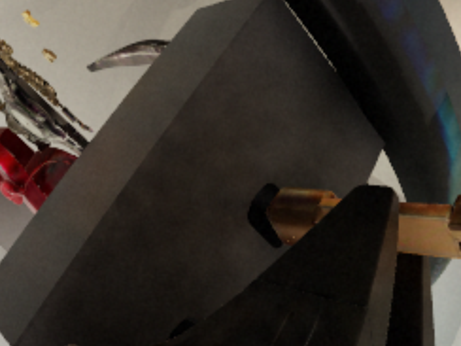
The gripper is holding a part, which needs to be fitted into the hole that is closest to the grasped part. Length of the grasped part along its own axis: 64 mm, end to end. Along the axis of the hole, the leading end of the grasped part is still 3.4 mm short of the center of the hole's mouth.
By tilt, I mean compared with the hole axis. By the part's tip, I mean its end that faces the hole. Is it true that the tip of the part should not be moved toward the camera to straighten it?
Yes

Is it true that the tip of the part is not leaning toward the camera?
No

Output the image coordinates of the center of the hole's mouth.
x=273, y=215

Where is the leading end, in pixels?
x=280, y=215

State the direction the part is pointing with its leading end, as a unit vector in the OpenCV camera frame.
[-0.75, 0.09, 0.66]

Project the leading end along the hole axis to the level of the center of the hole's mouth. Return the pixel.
x=272, y=214
